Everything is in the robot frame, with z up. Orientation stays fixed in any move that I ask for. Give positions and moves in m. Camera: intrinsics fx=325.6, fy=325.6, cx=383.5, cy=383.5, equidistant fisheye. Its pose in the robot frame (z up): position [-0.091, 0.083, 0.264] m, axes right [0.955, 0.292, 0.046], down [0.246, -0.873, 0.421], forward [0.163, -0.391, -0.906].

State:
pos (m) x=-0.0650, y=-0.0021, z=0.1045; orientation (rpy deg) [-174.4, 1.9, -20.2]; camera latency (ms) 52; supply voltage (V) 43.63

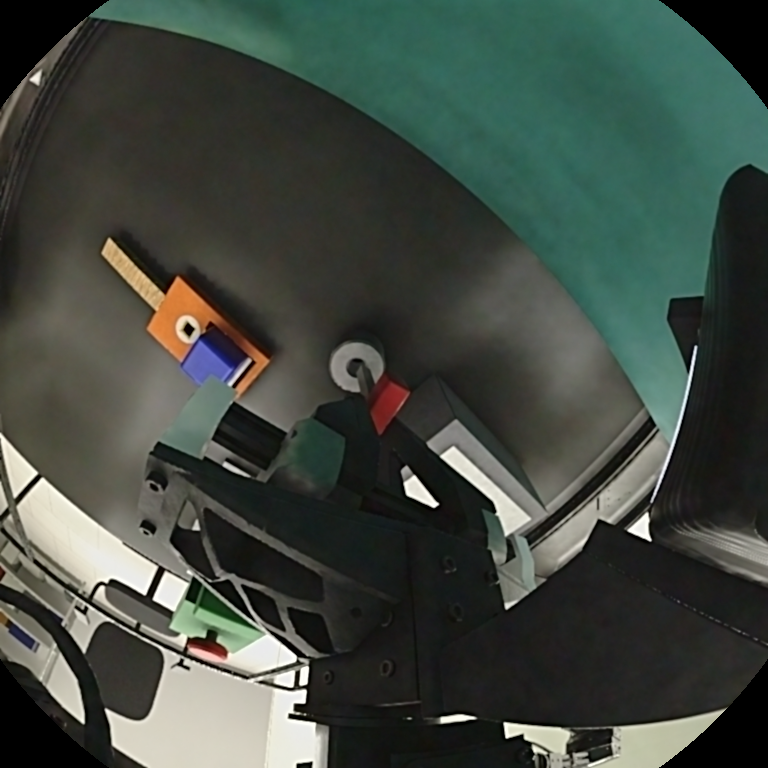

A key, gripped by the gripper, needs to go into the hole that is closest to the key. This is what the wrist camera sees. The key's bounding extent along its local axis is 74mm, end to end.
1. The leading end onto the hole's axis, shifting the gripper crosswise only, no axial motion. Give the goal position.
x=-0.0687, y=-0.0068, z=0.1045
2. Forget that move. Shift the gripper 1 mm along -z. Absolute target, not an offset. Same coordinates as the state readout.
x=-0.0650, y=-0.0021, z=0.1035
